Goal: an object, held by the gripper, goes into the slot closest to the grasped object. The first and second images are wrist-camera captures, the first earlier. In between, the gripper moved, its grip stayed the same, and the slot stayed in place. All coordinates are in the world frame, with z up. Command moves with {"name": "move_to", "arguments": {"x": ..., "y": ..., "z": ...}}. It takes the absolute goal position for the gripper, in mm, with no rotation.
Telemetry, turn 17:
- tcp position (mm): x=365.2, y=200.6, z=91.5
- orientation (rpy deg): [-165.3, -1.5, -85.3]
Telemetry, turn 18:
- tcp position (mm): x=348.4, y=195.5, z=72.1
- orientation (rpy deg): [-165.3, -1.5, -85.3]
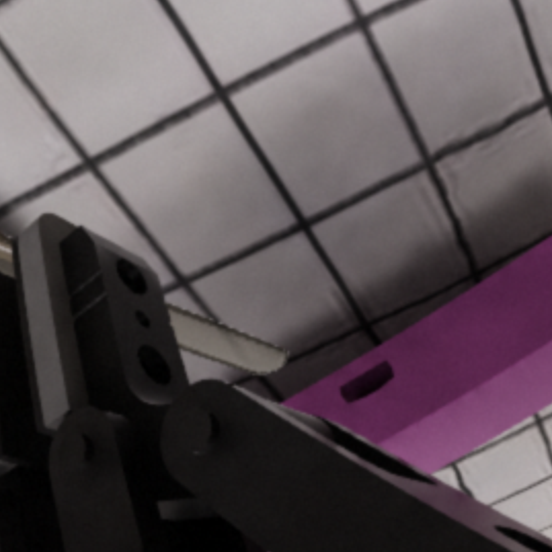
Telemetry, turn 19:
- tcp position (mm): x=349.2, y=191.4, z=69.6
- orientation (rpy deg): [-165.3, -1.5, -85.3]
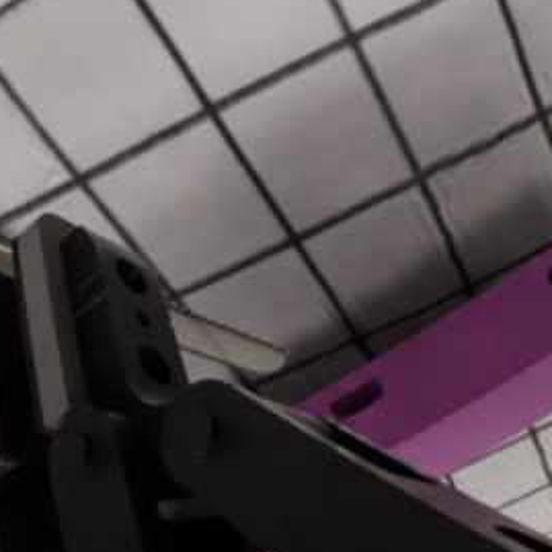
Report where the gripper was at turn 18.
x=348.4, y=195.5, z=72.1
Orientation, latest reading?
[-165.3, -1.5, -85.3]
